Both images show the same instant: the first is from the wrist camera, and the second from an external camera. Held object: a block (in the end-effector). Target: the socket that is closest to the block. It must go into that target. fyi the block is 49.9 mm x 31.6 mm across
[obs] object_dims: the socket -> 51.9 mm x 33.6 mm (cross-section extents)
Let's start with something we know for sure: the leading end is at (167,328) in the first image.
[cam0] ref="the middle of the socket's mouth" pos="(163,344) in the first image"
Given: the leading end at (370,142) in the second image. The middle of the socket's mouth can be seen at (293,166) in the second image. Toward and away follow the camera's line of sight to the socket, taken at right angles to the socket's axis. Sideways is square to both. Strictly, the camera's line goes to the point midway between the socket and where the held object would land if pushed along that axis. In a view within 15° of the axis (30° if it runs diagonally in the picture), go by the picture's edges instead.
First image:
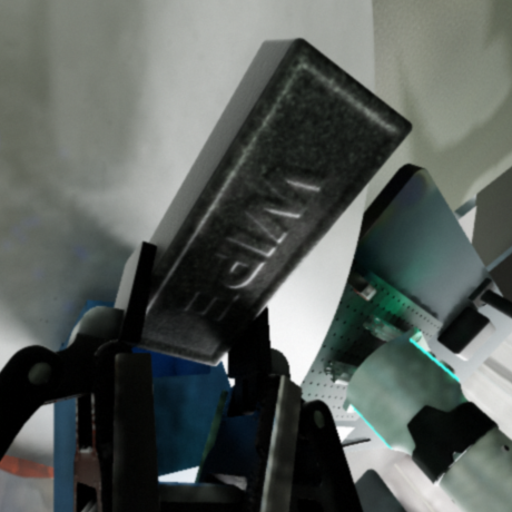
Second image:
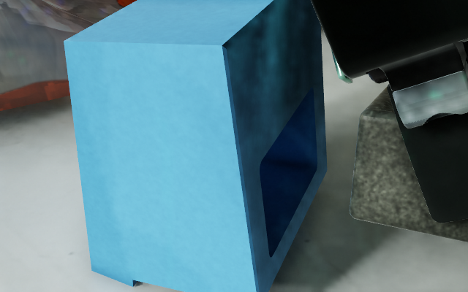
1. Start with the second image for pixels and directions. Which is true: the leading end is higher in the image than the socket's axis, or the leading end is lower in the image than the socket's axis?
higher
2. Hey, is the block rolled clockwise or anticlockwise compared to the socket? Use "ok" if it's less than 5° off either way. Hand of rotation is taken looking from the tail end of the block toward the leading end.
clockwise
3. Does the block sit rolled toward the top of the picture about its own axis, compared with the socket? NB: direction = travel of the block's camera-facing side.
yes
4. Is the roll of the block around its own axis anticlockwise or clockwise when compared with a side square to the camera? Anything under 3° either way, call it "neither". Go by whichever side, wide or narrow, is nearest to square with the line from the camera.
anticlockwise
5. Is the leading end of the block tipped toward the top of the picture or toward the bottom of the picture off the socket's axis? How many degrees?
up, 3°
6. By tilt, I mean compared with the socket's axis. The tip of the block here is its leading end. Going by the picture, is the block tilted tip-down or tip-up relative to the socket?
tip-up
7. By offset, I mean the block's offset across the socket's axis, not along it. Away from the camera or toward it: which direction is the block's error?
Away from the camera.
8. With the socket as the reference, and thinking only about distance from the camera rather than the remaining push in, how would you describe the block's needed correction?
Closer to the camera
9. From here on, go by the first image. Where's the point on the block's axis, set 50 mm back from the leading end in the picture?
(221,249)
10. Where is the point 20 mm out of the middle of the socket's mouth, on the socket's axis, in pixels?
(180,321)
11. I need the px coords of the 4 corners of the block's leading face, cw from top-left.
(120,289), (207,316), (216,369), (112,343)
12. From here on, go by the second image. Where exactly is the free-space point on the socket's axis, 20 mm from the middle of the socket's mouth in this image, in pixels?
(356,174)
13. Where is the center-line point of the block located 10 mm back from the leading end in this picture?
(403,147)
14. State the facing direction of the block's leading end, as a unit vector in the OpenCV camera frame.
[-0.91, -0.16, 0.39]
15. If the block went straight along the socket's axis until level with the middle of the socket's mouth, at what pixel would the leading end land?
(301,136)
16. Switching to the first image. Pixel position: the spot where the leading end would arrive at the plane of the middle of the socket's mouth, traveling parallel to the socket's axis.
(147,354)
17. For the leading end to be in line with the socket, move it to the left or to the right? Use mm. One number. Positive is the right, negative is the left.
3
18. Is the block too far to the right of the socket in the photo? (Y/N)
N
